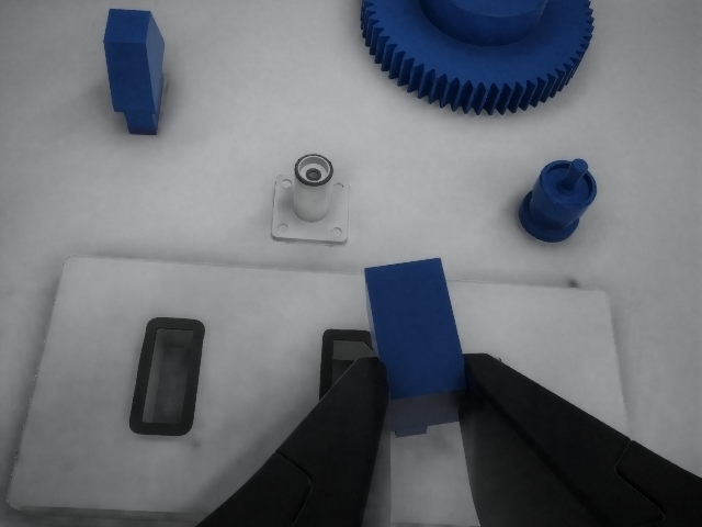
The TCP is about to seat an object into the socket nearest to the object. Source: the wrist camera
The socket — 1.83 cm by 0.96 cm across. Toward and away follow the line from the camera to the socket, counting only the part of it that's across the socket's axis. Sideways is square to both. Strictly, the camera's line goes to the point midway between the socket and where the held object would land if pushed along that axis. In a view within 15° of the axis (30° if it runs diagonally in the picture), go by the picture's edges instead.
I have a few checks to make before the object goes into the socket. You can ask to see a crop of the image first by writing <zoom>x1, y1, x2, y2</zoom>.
<zoom>230, 237, 520, 527</zoom>
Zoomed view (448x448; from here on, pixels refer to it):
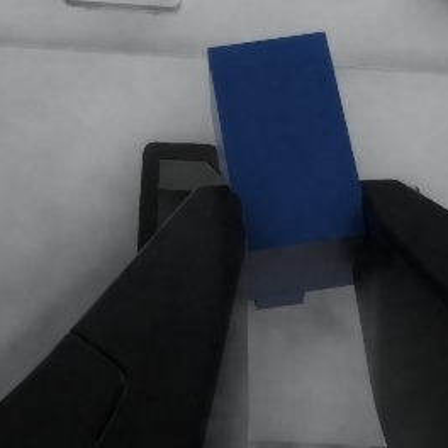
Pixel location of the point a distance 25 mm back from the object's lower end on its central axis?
(285, 145)
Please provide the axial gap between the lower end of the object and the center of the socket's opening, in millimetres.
13.3 mm
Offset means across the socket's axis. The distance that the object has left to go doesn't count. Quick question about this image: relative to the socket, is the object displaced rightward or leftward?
It's displaced rightward.
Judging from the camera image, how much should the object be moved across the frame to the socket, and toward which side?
9.4 mm toward the left
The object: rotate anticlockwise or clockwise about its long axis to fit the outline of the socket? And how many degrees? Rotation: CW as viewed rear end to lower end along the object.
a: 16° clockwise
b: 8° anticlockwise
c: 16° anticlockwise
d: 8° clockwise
d
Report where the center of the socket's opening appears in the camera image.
(194, 226)
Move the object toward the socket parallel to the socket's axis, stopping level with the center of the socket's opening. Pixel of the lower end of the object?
(260, 263)
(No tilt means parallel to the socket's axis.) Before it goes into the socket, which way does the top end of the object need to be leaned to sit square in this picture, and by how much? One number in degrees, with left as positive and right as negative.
-7°
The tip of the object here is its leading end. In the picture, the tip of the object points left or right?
right
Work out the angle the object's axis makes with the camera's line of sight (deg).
19°
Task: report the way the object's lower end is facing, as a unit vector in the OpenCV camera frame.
[0.04, 0.47, 0.88]
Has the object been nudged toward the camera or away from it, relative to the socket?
Toward it
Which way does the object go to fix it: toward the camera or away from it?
Away from the camera, 1.2 mm.
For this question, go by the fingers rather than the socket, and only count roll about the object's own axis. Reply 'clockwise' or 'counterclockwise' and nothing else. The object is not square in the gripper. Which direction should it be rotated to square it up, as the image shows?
clockwise
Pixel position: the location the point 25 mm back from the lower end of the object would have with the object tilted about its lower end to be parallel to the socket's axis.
(318, 146)
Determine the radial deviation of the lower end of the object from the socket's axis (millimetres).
9.5 mm
